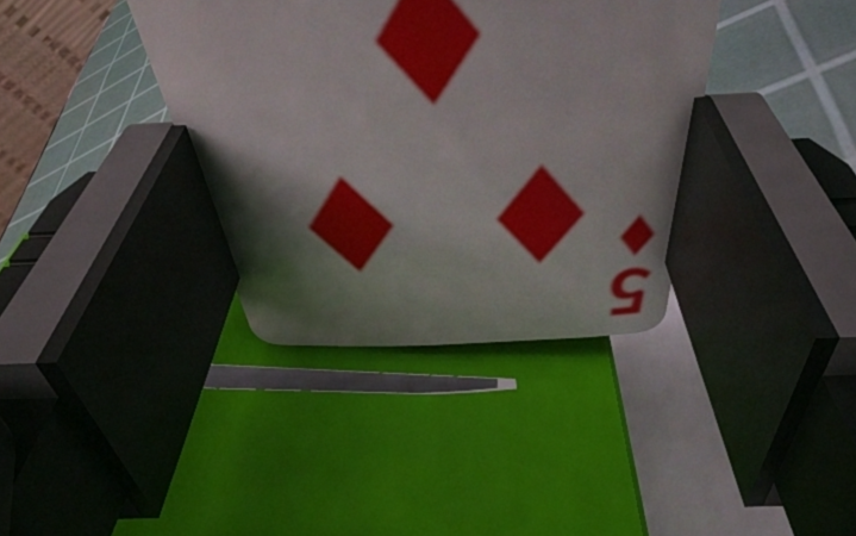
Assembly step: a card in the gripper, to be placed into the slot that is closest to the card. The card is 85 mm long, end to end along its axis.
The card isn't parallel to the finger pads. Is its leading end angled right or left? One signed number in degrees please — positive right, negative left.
0
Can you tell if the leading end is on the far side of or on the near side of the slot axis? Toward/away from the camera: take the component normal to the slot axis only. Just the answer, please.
Far side
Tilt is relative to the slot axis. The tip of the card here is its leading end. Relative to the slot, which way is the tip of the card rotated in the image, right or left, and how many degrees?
Right, 8 degrees
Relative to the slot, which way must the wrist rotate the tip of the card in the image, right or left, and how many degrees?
Left, 8 degrees
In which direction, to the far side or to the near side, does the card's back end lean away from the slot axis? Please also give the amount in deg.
Far side, 2°
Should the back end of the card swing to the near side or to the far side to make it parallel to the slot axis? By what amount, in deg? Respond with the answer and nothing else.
Near side, 2°
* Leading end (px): [455, 340]
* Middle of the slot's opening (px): [281, 379]
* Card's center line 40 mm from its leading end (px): [429, 60]
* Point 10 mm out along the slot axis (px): [274, 327]
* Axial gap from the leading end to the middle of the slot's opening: 3 mm
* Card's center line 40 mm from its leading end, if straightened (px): [486, 63]
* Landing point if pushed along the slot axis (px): [453, 357]
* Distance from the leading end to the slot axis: 23 mm
